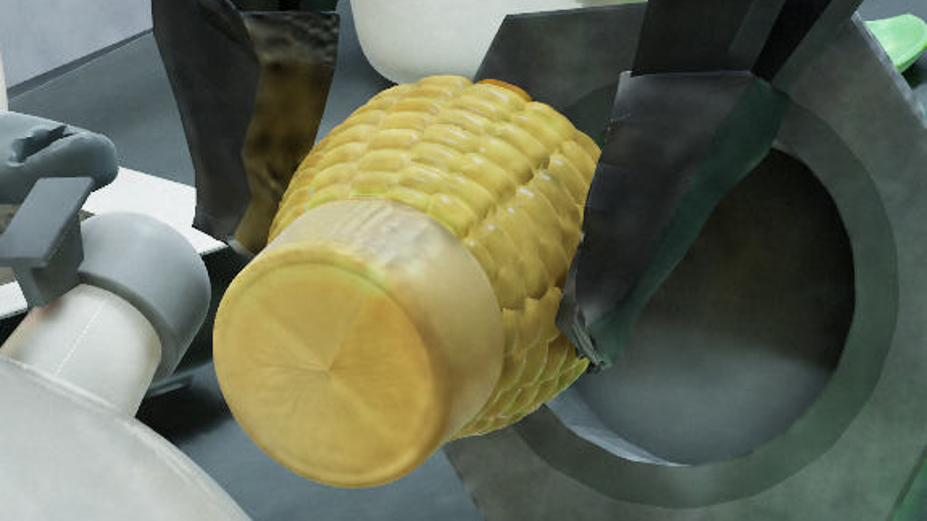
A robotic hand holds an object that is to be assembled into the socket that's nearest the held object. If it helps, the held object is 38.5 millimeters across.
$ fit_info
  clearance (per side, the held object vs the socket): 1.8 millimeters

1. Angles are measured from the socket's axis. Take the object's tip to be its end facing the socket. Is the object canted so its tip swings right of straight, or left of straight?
Right

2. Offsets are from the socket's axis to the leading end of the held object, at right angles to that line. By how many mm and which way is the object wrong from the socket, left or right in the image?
17.8 mm left

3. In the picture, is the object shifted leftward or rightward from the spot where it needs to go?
It's shifted leftward.

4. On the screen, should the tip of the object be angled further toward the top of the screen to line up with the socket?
No

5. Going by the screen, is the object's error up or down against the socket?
The error is up on the screen.

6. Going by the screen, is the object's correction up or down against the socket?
The correction is down on the screen.
